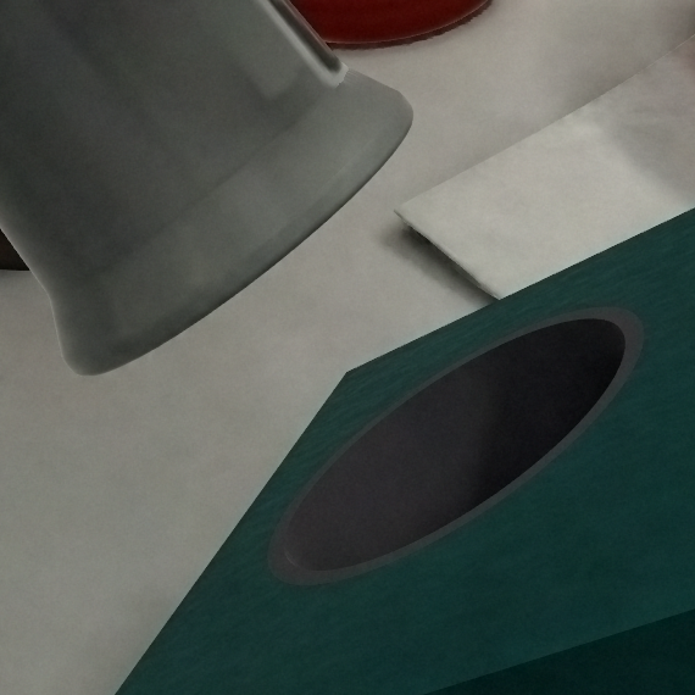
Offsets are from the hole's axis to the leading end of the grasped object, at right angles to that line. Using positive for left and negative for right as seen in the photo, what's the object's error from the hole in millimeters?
+6 mm
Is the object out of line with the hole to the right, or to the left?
left
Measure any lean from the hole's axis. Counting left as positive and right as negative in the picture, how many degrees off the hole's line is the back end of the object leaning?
3°
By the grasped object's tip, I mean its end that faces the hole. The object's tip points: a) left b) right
b
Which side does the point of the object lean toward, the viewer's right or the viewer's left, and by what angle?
The viewer's right, 3°
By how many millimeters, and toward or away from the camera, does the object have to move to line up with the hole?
2 mm away from the camera.
